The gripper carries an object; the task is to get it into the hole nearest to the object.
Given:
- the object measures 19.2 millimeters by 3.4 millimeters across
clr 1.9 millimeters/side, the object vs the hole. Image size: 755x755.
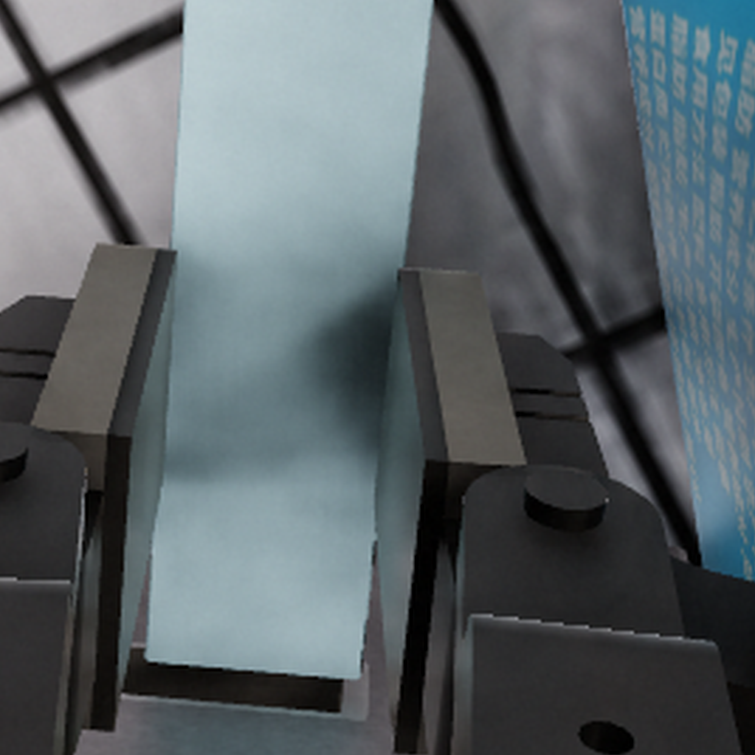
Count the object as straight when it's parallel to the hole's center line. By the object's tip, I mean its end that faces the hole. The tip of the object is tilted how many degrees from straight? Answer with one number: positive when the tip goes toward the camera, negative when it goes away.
-2.5°
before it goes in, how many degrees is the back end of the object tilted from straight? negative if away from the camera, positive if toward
+2.5°
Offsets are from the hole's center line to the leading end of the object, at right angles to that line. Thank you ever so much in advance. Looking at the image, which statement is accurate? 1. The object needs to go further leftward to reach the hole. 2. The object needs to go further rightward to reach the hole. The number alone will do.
1
